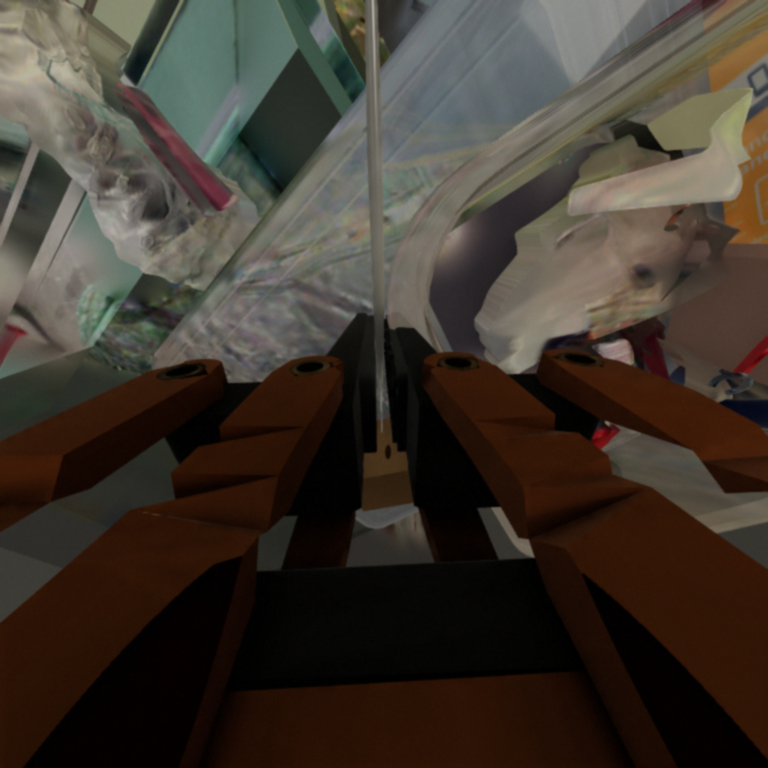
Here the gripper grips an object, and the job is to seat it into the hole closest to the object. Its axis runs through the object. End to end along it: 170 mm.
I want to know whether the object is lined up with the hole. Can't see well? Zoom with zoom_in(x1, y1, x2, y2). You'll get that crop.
zoom_in(320, 360, 420, 460)
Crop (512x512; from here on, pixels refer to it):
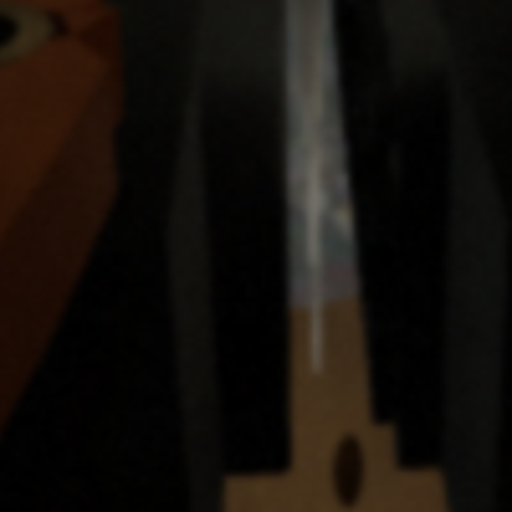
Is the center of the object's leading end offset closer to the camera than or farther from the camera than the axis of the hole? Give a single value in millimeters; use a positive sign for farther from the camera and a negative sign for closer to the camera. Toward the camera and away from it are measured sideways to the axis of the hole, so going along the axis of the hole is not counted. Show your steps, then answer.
Leading end at (317,376), hole at (348,469)
Gap along the axis ≈ 15.2 mm
Pushed straight in, it lands at (346,451)
Its miss has a component of 17.2 px farther from the camera
Scale that way ≈ 7.45 px/mm
Offset = 17.2 / 7.45 = 2.3 mm
So: 2.3
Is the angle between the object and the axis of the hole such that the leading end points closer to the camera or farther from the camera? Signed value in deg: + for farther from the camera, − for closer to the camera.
-4
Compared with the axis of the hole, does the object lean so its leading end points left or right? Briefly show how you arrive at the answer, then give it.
Leading end at (317,376)
30 mm back along its center line: (311,151)
If it were straight, that would be at (244,187)
The difference has a component of 76.7 px right
At about 10.76 px/mm, that's 76.7 / 10.76 = 7.1 mm
Its back end leans asin(7.1 / 30) = 14° that way, so its leading end points left
So: left
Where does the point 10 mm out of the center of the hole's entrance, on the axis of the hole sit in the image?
(329,421)
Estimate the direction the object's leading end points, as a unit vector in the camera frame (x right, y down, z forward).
[0.01, 0.82, 0.57]
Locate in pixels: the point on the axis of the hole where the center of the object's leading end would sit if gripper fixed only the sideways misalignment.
(318,394)
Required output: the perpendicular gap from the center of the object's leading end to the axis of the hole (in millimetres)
2.4 mm
